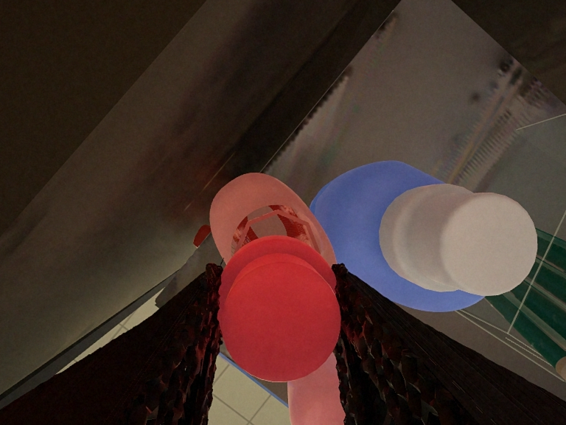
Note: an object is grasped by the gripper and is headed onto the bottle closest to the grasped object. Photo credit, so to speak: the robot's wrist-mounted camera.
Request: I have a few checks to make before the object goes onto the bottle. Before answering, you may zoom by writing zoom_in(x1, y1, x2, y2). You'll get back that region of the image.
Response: zoom_in(160, 160, 390, 390)
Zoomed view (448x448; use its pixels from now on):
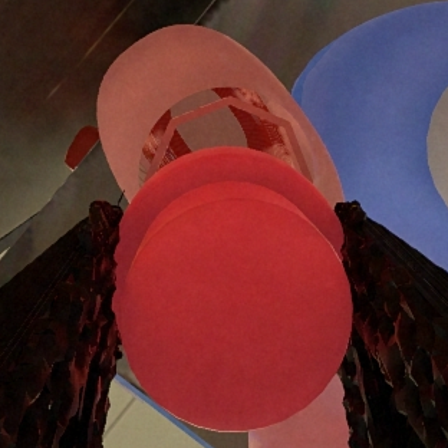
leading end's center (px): (227, 257)
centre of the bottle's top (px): (229, 180)
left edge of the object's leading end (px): (114, 259)
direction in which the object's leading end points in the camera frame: [-0.07, 0.01, 1.00]
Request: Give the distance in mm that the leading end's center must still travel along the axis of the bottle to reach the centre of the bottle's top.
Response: Hard to tell from nearly end-on: roughly 6 to 18 mm. A look from the side would settle it.
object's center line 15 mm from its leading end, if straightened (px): (233, 287)
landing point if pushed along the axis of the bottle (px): (224, 241)
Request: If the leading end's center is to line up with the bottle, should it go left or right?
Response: right
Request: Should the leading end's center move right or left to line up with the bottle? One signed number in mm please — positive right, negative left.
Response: 1
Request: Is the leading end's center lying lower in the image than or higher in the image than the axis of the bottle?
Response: lower
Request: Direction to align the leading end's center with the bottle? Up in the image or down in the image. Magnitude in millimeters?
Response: 11 mm up
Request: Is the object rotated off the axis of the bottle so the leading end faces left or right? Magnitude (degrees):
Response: 0°
